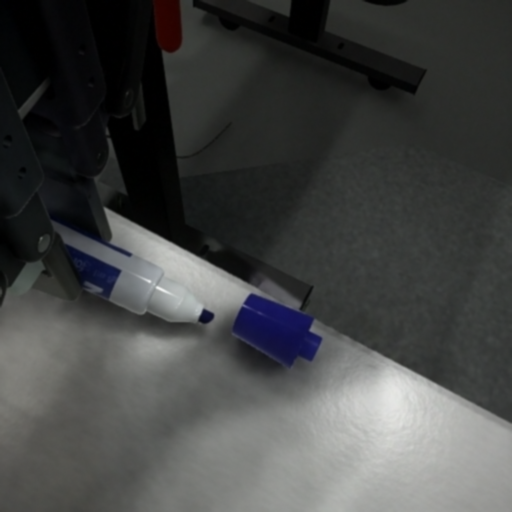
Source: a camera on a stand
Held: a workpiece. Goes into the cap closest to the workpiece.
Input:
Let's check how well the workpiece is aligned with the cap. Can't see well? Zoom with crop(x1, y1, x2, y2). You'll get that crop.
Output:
crop(120, 250, 280, 410)
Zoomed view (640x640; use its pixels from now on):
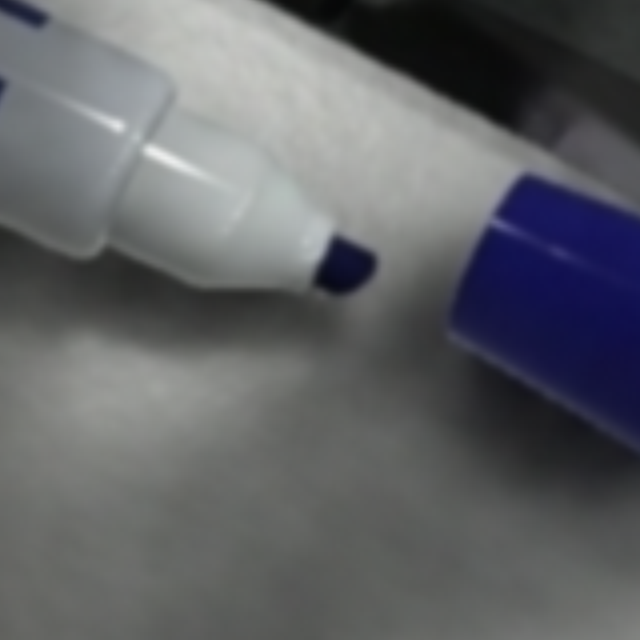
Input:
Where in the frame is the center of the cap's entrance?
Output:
[487, 253]
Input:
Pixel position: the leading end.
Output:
[372, 275]
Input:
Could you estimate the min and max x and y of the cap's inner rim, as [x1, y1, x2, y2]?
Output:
[451, 182, 523, 324]
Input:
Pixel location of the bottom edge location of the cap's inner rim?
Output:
[452, 324]
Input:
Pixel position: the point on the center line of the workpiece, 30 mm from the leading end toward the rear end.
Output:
[49, 122]
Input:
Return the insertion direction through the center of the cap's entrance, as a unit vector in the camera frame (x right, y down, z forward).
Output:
[0.89, 0.41, -0.17]
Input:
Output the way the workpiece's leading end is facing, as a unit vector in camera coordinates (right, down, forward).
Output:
[0.89, 0.44, 0.10]
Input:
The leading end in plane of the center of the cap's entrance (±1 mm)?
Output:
no
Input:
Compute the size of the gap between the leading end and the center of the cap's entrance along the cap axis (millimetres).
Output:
7.8 mm
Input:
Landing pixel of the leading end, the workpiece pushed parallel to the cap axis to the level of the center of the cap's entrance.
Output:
[454, 316]
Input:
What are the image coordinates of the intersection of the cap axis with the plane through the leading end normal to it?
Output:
[407, 213]
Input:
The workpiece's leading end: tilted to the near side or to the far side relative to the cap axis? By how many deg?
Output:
far side, 16.0°
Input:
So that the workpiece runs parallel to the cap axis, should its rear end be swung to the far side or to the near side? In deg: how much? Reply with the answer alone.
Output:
far side, 16.0°
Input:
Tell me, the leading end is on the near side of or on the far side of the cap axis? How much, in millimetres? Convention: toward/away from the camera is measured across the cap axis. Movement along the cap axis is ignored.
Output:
Hard to tell from this view: somewhere between 9.0 mm to the near side and 2.0 mm to the far side. A closer look or another angle would help.
